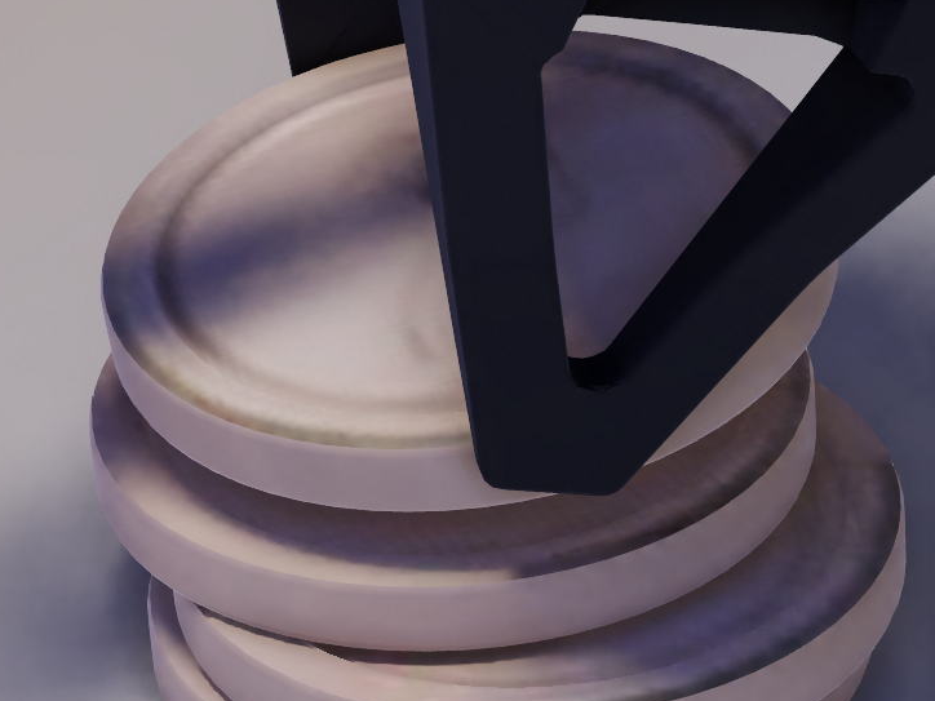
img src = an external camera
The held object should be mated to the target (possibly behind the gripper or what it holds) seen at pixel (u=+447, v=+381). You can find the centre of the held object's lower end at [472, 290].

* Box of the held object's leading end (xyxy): [112, 89, 838, 517]
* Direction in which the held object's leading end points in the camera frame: [0.17, 0.83, 0.53]
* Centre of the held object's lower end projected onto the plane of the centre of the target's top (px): [478, 374]
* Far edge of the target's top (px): [435, 202]

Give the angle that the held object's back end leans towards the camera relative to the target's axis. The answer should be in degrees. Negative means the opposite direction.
4

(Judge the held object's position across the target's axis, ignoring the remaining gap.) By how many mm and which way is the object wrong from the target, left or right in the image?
3.4 mm right

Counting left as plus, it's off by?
-3.4 mm

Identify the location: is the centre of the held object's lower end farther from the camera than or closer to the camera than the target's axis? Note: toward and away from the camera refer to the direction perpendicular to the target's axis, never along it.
Farther

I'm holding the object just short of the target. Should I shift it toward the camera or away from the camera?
I should shift it toward the camera.

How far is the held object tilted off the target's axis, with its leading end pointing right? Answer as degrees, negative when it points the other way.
4
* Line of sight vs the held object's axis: 55 degrees
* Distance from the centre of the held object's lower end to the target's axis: 3.5 mm
